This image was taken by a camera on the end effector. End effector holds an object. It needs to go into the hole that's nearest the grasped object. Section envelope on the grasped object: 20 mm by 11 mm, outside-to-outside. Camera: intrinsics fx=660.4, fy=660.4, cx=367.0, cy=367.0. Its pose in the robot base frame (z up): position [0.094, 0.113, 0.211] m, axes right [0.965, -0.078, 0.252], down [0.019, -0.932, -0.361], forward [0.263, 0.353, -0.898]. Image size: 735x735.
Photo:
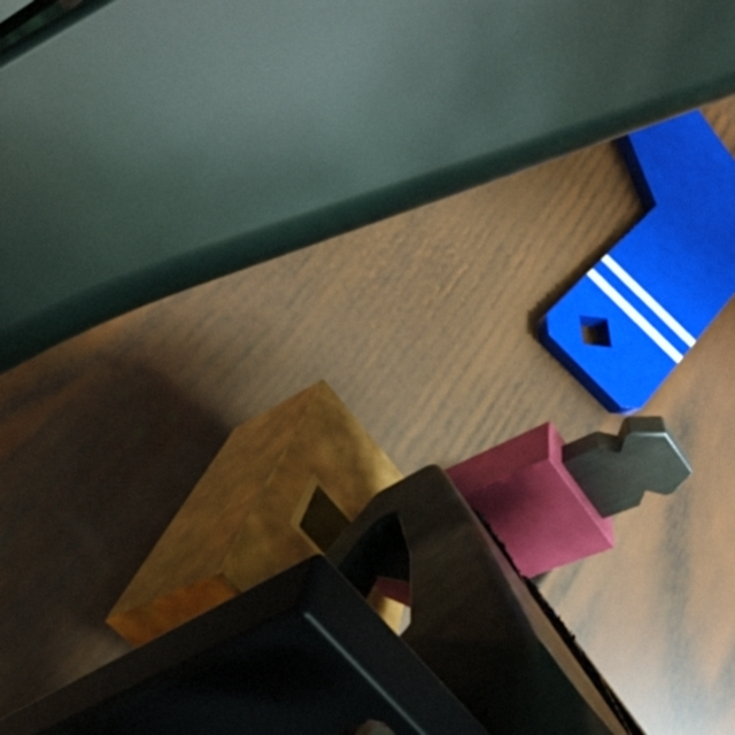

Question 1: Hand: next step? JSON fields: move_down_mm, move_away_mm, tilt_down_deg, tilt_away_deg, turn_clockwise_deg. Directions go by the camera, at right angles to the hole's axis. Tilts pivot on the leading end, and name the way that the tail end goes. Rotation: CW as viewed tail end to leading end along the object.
{"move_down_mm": -7.0, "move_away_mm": -0.6, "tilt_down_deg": 2, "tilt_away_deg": 0, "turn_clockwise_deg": -3}

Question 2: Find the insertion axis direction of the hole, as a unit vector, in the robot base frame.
[-0.61, -0.17, -0.77]

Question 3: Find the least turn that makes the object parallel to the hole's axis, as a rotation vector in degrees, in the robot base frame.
[1, 1, -1]

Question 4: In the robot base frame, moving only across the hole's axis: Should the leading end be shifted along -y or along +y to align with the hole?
+y

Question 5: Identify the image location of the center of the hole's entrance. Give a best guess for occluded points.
[340, 540]

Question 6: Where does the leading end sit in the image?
[379, 565]

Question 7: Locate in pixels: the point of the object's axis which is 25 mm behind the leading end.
[489, 520]

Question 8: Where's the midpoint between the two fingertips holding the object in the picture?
[443, 523]

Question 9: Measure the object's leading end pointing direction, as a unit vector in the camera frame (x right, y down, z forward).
[-0.76, 0.45, 0.46]

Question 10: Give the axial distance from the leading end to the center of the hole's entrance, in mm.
6.5

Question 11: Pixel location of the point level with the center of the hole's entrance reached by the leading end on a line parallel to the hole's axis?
[354, 574]

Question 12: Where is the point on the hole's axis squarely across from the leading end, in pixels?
[365, 530]
